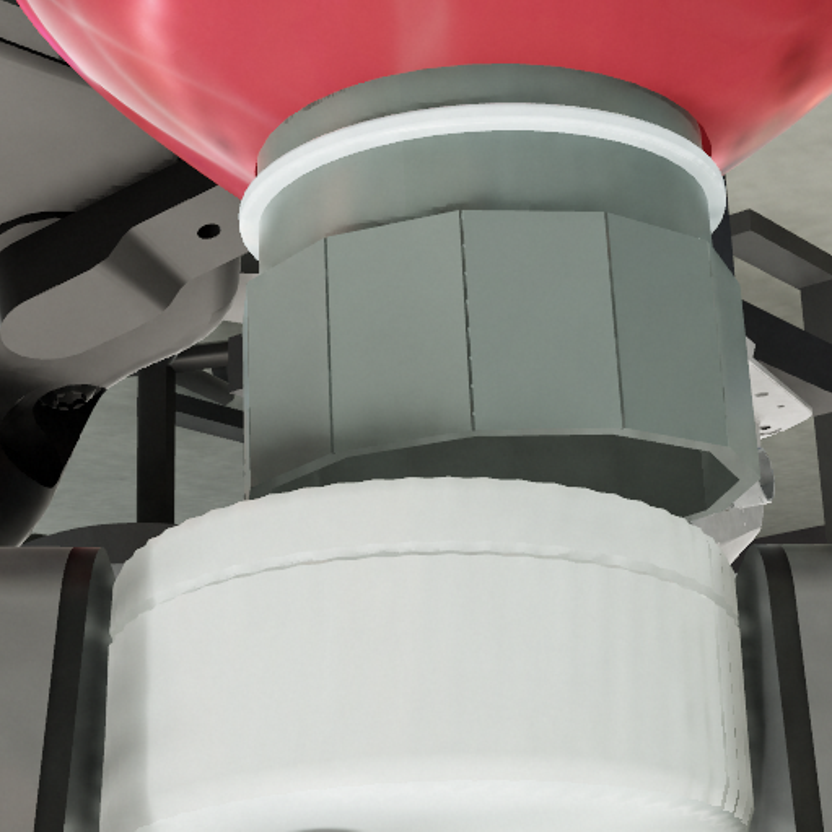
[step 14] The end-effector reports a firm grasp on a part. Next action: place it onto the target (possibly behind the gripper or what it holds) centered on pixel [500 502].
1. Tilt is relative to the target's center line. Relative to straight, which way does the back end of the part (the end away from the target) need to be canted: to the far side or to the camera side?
Far side
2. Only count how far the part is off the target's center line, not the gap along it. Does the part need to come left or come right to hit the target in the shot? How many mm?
Right, 5 mm
